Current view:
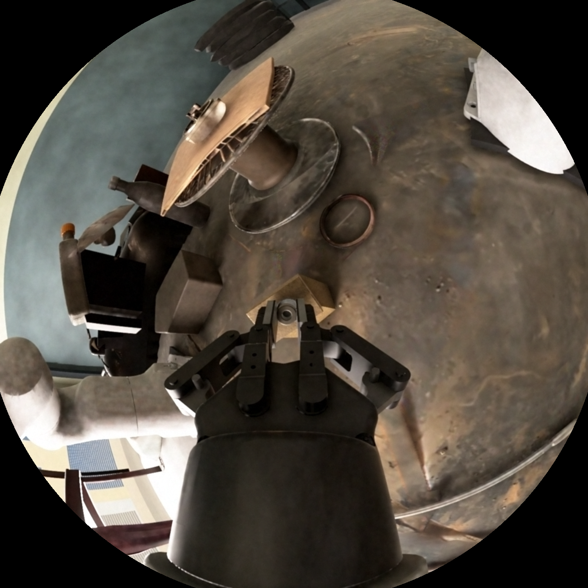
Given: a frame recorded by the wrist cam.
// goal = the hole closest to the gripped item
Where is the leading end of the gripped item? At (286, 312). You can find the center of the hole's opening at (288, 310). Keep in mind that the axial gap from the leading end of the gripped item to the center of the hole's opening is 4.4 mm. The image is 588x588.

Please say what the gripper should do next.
Tilt the gripped item's rear end 7° to the far side, pivoting on its leading end. Then guide it straight in.
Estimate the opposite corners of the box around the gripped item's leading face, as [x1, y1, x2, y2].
[277, 302, 296, 322]
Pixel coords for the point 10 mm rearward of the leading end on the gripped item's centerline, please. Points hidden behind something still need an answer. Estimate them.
(286, 315)
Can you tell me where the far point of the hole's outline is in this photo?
(288, 322)
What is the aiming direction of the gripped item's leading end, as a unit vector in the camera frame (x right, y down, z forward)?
[0.00, -0.13, 0.99]
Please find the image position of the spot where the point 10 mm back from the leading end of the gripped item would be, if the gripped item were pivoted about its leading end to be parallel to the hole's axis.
(286, 316)
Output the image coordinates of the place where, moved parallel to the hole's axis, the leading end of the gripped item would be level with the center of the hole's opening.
(287, 310)
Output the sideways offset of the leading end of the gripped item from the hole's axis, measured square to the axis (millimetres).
2 mm
